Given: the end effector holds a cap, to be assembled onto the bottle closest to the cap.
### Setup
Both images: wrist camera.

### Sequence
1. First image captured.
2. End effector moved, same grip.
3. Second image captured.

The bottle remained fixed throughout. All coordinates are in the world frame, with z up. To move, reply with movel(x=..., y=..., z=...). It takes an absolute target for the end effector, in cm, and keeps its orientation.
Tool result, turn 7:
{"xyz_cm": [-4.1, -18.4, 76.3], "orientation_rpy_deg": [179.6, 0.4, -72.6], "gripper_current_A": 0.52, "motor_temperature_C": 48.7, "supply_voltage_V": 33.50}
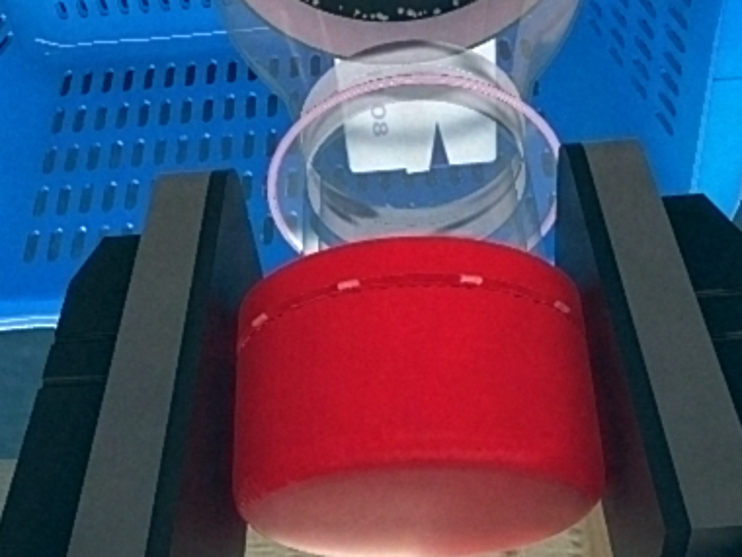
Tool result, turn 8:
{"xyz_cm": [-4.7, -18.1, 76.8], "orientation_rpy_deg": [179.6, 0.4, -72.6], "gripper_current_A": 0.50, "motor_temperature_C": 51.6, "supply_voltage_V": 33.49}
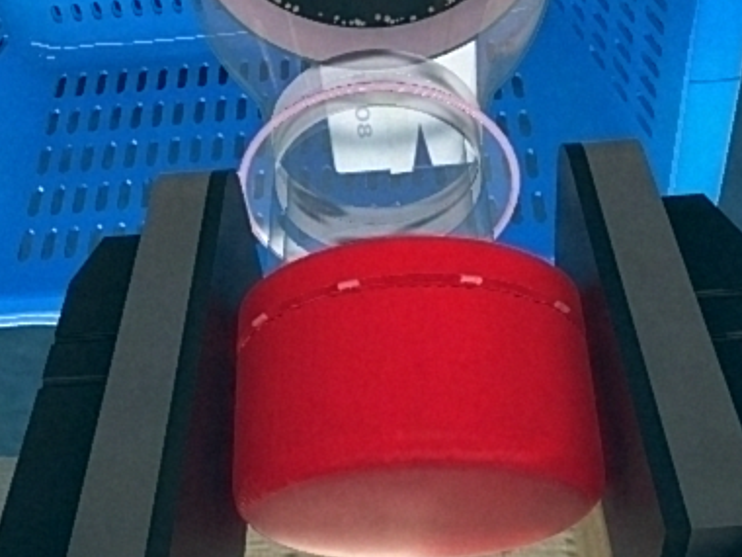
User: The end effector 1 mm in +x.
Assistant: movel(x=-4.6, y=-18.1, z=76.8)

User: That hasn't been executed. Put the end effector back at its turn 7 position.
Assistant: movel(x=-4.1, y=-18.4, z=76.3)
